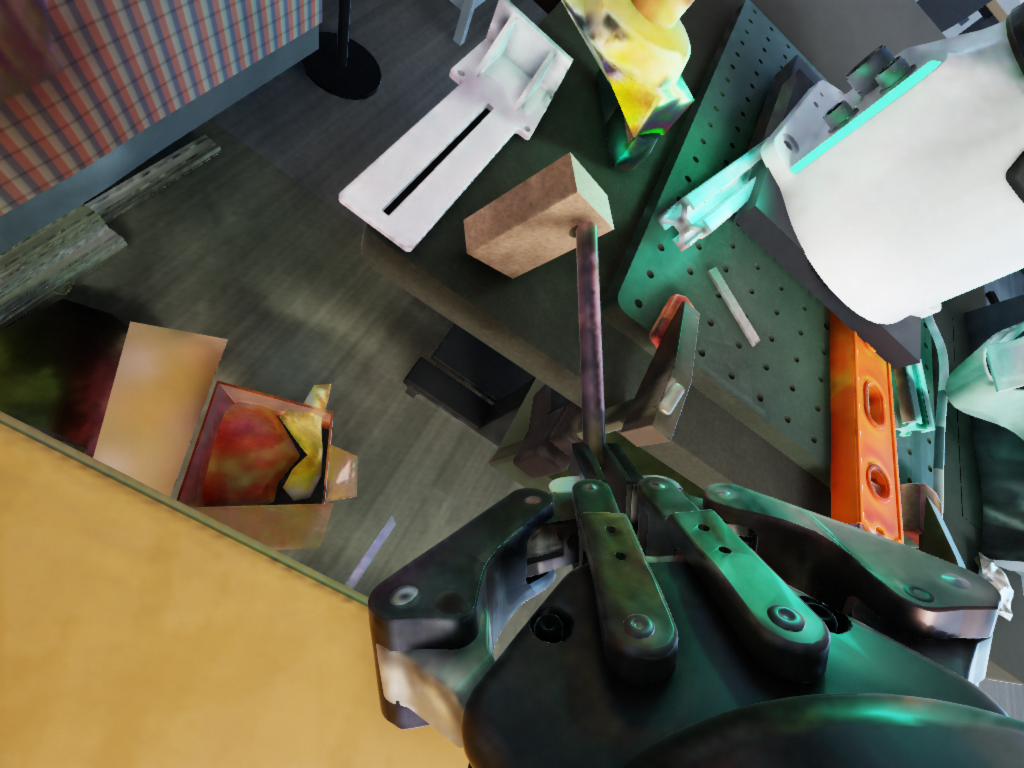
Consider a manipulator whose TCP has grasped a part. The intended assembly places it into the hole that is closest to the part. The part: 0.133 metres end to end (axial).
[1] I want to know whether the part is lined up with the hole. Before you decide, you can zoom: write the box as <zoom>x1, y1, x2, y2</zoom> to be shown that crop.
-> <zoom>540, 180, 670, 310</zoom>
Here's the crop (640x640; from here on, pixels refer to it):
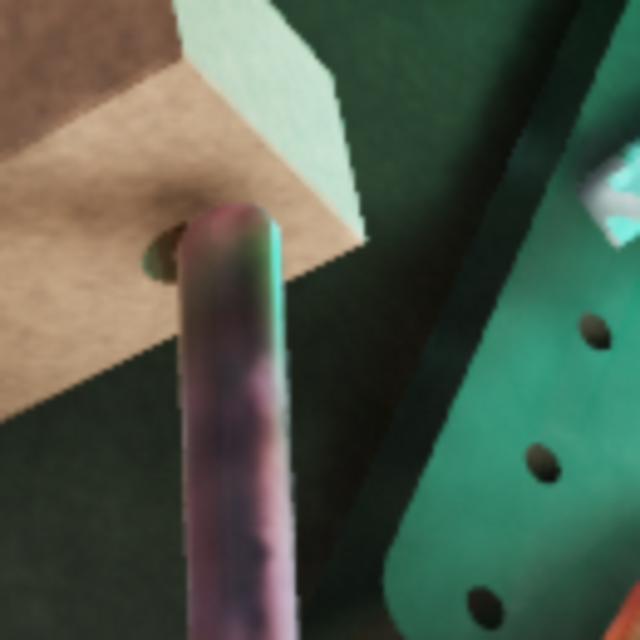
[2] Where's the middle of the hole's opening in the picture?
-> [197, 251]
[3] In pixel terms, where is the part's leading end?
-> [228, 221]
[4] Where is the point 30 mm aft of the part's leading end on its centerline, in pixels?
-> [240, 543]
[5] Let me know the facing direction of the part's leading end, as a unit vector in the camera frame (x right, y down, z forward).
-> [-0.01, -0.99, 0.13]
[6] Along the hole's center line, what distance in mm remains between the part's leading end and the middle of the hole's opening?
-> 3.3 mm
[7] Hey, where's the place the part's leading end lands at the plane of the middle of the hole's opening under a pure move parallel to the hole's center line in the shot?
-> [222, 189]
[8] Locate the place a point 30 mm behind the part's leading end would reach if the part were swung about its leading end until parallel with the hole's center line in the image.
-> [286, 524]
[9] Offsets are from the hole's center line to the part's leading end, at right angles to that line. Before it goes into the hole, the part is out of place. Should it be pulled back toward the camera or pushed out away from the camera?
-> Pushed out
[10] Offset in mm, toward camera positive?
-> 8.5 mm
